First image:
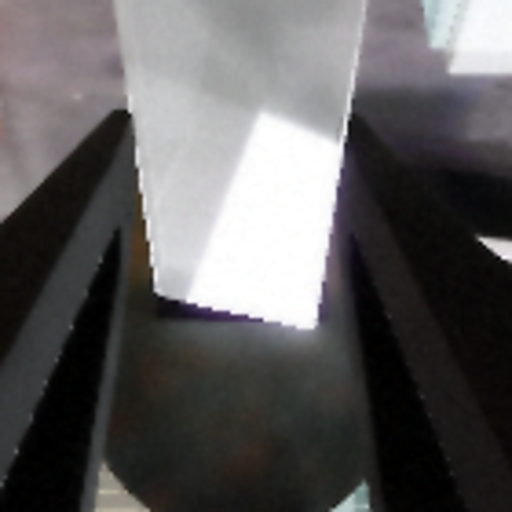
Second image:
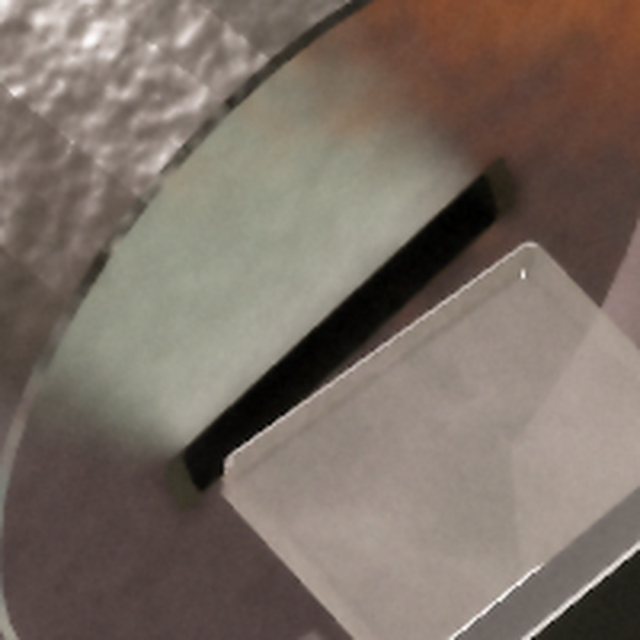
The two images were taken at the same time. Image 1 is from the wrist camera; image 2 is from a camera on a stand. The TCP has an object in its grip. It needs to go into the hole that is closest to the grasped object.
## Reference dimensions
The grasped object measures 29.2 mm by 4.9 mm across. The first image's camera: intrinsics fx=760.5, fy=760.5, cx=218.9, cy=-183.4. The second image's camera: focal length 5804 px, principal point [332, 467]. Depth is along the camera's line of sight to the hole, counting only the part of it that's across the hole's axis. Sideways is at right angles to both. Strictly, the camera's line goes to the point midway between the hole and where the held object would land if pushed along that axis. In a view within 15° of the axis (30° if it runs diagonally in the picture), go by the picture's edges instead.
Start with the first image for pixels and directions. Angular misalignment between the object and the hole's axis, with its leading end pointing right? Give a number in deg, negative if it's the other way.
-5

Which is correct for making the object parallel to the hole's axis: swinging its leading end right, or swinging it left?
Right

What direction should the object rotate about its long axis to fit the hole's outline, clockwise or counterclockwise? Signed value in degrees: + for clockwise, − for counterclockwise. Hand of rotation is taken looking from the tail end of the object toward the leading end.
-9

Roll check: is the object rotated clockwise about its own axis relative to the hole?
Yes

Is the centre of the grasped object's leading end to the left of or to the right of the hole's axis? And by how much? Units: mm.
Right, 0.2 mm

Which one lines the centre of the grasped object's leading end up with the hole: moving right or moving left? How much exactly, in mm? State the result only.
Left, 0.2 mm

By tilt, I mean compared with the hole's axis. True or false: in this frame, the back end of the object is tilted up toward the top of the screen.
True

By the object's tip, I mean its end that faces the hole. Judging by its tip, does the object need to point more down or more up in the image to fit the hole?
up
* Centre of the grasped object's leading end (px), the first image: [236, 298]
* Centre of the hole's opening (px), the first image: [237, 300]
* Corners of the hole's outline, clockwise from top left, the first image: [158, 280], [317, 282], [319, 320], [155, 318]
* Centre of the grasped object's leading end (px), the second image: [375, 361]
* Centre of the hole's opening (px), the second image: [342, 333]
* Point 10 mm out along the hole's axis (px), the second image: [438, 412]
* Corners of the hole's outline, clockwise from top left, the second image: [180, 454], [486, 171], [499, 216], [198, 496]
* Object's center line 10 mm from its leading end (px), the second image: [467, 460]
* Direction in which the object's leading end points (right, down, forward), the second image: [-0.65, -0.70, 0.31]
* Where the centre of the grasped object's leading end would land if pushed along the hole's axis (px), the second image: [340, 333]
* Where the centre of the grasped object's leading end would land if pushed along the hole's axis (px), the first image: [238, 302]

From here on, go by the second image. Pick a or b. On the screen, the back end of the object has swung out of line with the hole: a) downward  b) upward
a

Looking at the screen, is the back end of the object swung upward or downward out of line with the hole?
downward
